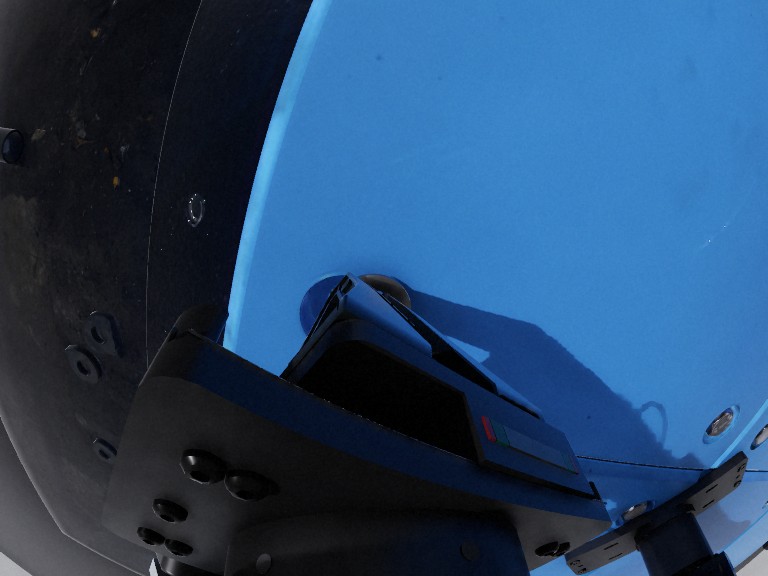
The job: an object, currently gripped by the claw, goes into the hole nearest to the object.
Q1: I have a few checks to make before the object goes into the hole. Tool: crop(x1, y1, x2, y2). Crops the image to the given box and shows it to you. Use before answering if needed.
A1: crop(210, 150, 470, 410)
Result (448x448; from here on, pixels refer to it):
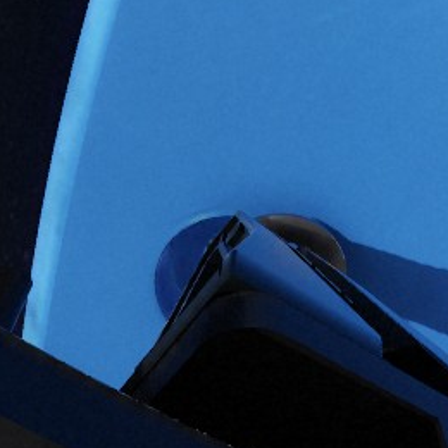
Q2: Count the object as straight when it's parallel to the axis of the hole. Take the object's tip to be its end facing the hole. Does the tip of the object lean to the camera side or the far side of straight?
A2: It leans to the far side, by 3°.
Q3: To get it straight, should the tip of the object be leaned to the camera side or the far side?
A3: Lean it 3° to the camera side.
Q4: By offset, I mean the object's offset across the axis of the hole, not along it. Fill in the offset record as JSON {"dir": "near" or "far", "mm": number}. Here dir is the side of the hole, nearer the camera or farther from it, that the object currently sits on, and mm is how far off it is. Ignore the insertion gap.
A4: {"dir": "near", "mm": 9.9}
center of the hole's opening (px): [234, 292]
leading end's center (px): [281, 272]
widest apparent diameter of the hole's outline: 162 px
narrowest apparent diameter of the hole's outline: 139 px
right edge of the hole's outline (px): [315, 308]
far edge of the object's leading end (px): [269, 327]
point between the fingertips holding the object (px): [259, 260]
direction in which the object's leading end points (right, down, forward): [-0.01, -0.38, 0.92]
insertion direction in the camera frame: [0.04, -0.42, 0.91]
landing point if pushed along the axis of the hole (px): [282, 265]
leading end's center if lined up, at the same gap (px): [232, 299]
